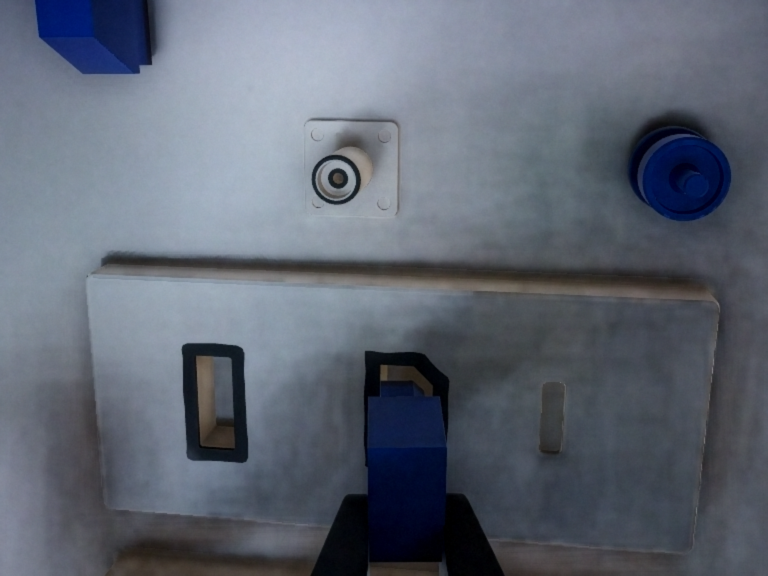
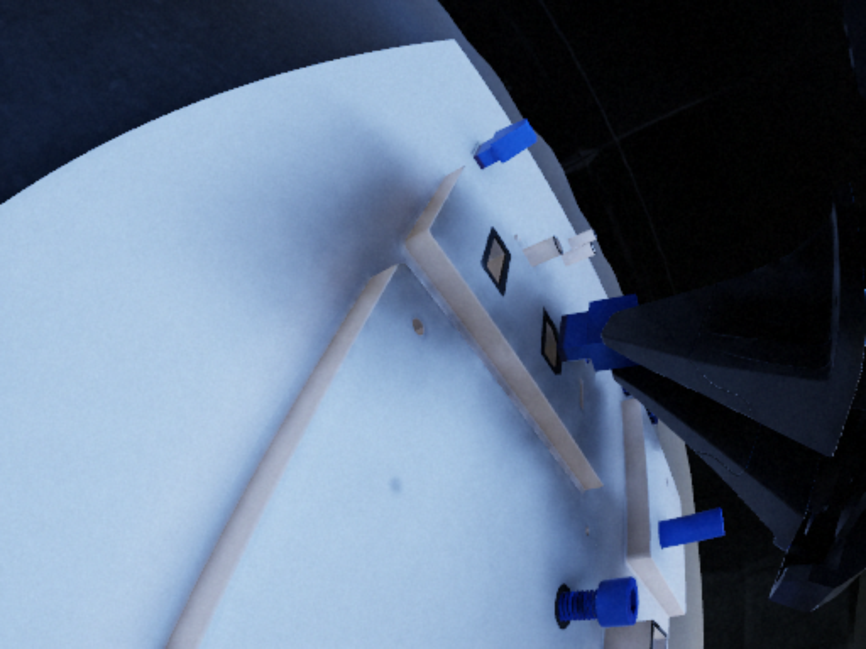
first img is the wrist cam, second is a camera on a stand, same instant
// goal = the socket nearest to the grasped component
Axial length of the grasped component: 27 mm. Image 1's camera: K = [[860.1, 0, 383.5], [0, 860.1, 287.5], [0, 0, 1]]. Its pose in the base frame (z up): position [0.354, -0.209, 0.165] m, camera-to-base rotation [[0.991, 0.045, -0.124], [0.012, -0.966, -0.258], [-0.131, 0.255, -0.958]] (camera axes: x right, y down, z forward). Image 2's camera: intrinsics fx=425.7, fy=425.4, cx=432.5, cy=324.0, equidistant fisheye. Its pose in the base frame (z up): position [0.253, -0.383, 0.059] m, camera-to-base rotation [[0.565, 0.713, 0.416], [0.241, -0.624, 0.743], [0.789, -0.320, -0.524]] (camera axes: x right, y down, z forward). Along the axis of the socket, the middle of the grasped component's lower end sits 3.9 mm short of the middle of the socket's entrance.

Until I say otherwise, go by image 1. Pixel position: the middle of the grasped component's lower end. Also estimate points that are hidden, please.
x=401, y=421
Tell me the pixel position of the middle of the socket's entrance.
x=405, y=412
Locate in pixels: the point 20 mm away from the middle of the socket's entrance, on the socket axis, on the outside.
x=392, y=459
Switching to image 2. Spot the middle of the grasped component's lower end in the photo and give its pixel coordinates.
x=562, y=340
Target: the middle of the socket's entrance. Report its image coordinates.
x=552, y=344
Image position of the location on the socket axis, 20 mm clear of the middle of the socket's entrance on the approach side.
x=607, y=325
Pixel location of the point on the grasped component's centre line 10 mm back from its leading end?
x=591, y=335
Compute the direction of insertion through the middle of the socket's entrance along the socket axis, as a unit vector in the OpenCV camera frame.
[-0.79, 0.32, 0.52]
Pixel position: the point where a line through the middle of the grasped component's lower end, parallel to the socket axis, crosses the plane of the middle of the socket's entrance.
x=552, y=343
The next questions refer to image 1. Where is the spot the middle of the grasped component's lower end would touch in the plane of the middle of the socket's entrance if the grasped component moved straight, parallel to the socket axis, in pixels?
x=404, y=412
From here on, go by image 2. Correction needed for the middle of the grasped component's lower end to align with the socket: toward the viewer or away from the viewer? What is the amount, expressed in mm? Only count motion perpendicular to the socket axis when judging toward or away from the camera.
0.3 mm away
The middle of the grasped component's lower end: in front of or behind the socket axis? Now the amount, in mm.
0.3 mm in front
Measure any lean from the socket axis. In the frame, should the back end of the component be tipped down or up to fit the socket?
up
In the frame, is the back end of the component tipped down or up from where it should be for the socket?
down
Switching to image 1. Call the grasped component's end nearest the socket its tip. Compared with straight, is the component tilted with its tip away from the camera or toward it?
It's tilted with its tip toward the camera.
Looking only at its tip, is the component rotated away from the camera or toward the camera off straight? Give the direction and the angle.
Toward the camera, 4°
